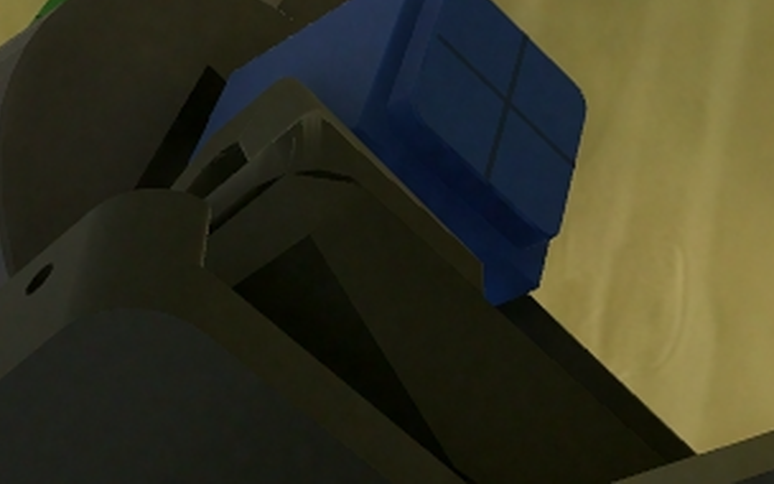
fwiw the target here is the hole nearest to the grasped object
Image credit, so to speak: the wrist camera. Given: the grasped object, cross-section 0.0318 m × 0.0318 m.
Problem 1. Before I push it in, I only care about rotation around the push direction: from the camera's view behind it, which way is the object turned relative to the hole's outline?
Counterclockwise
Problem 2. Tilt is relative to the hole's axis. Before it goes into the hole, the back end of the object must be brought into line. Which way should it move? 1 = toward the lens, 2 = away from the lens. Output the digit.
2
